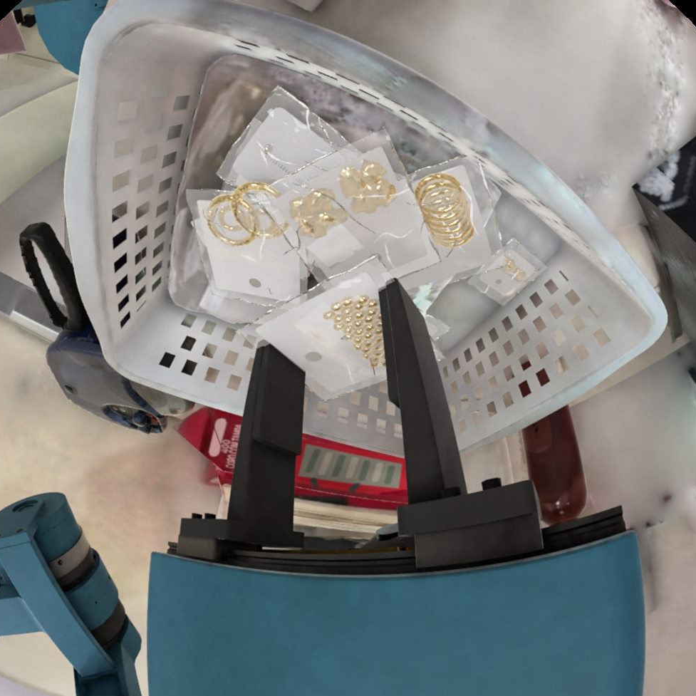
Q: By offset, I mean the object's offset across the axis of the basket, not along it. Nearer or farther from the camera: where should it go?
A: farther
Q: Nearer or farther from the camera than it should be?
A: nearer
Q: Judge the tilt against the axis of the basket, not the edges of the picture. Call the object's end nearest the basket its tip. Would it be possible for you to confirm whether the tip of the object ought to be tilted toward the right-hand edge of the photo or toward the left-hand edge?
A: It ought to be tilted toward the right-hand edge.
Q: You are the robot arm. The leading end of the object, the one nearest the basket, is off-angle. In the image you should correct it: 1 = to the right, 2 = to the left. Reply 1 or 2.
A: 1
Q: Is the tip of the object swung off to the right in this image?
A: No.
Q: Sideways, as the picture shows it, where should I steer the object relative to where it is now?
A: Further right
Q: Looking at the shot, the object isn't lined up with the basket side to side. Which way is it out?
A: Left
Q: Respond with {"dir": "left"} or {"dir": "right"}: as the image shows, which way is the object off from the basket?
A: {"dir": "left"}
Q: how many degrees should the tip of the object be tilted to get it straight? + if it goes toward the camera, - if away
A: +2°
